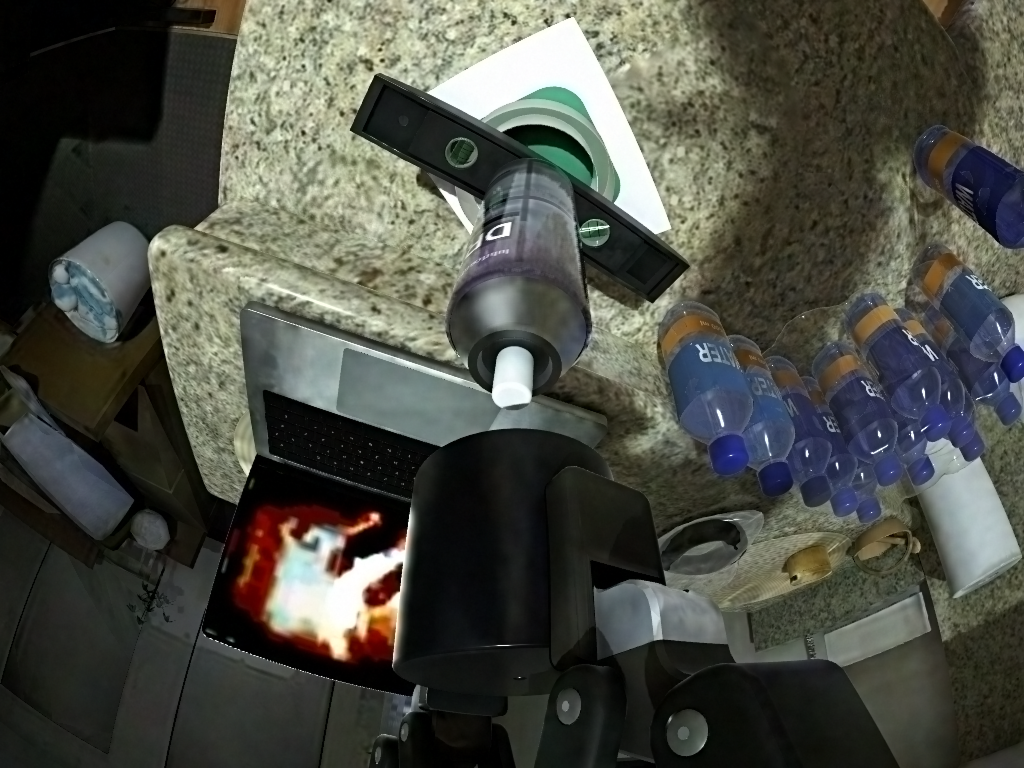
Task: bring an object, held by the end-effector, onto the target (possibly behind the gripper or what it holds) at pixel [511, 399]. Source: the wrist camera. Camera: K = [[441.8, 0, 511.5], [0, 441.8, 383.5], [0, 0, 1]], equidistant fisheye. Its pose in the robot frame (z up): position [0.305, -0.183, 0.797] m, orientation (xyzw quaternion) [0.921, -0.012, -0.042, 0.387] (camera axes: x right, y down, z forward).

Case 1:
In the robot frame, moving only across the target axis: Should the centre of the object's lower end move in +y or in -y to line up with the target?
+y
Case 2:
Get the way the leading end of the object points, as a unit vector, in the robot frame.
[-0.10, -0.08, -0.99]
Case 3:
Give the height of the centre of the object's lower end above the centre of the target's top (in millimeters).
31 mm
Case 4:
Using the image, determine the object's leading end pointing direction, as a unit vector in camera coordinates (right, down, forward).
[-0.03, -0.65, 0.76]
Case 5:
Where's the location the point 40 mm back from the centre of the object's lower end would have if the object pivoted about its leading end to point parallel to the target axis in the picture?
(501, 651)
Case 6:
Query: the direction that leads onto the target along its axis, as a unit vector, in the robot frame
[0.00, 0.00, -1.00]
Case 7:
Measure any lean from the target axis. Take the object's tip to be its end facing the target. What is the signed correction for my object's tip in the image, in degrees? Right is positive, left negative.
5.1°
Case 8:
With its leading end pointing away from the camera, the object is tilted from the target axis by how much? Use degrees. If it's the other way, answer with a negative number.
5.3
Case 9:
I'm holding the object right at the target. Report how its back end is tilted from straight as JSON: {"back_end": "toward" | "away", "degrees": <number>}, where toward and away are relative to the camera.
{"back_end": "toward", "degrees": 5.3}
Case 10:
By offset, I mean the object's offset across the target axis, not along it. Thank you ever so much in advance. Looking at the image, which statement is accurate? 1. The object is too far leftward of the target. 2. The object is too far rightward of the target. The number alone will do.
2
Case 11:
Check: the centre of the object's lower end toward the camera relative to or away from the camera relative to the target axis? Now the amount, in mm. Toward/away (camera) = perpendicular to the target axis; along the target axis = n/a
Away, 3 mm
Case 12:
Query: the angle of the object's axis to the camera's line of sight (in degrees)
55.2°
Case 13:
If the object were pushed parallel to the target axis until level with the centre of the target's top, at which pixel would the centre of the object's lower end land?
(520, 407)
